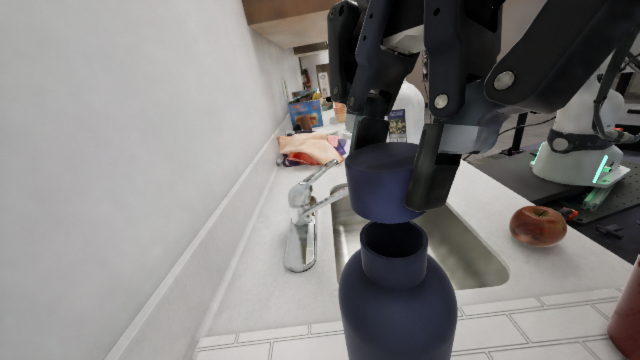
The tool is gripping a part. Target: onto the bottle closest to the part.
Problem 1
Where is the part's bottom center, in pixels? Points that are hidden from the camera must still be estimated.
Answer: [388, 200]
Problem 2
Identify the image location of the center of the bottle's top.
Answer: [392, 236]
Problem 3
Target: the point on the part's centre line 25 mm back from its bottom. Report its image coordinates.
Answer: [386, 159]
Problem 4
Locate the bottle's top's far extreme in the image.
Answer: [391, 216]
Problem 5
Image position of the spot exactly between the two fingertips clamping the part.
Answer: [388, 193]
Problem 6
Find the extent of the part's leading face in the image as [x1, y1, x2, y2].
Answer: [350, 182, 430, 224]
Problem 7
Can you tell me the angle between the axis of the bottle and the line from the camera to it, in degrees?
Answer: 50 deg
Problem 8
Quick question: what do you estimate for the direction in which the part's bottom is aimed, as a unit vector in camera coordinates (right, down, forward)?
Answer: [0.18, 0.89, 0.43]
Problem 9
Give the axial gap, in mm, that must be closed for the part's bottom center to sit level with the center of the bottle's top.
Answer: 18.9 mm
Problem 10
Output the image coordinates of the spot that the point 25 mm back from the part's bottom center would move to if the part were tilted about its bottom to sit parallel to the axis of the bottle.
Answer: [387, 158]
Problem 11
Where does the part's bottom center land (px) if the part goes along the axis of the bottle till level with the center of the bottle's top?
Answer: [389, 227]
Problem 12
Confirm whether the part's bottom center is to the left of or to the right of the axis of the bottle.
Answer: Left
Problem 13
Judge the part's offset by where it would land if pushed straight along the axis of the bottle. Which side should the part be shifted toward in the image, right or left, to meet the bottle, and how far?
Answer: Right, 1.7 mm
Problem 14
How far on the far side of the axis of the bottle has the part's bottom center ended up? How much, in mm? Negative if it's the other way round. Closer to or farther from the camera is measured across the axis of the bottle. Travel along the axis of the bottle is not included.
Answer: 7.3
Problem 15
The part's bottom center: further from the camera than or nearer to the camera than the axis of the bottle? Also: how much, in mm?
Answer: Further, 7.3 mm
